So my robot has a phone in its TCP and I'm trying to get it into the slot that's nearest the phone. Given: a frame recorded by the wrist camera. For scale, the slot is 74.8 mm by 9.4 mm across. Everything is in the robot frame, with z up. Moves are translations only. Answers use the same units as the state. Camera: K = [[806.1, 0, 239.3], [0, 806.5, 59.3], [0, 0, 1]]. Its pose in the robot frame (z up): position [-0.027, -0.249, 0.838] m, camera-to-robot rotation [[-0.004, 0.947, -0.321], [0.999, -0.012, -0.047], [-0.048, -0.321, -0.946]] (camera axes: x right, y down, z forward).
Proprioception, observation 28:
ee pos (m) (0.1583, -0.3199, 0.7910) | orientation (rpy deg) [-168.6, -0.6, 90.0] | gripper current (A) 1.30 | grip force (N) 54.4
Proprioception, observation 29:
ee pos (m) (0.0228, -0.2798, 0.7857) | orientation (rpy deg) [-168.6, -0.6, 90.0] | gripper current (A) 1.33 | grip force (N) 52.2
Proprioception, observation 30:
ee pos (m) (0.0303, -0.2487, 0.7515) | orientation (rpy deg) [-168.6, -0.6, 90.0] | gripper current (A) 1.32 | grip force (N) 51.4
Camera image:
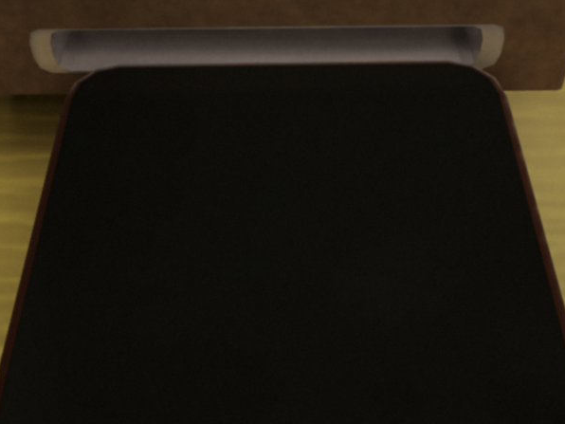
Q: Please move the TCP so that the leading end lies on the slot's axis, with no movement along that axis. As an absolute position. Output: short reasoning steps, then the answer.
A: Now at (0.0303, -0.2487, 0.7515)
Move by (-0.0019, -0.0031, 0.0033)
x: 0.0303 - 0.0019 = 0.0284
y: -0.2487 - 0.0031 = -0.2518
z: 0.7515 + 0.0033 = 0.7548
So: (0.0284, -0.2518, 0.7548)

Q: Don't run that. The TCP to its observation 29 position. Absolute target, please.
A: (0.0228, -0.2798, 0.7857)
